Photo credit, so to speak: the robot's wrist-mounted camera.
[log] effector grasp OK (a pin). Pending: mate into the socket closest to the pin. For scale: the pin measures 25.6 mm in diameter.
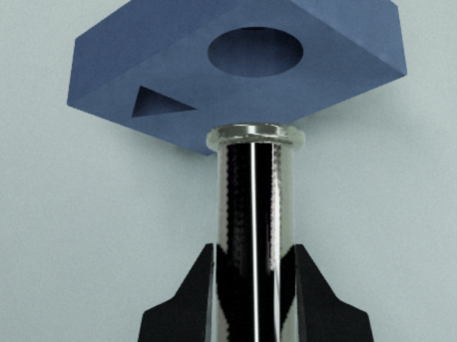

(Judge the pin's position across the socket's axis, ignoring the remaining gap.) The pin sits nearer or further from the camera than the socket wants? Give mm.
Nearer, 1.8 mm.
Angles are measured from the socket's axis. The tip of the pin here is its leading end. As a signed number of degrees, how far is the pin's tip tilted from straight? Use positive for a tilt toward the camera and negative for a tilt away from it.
+12°
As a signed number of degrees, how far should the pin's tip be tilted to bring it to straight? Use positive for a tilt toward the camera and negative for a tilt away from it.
-12°
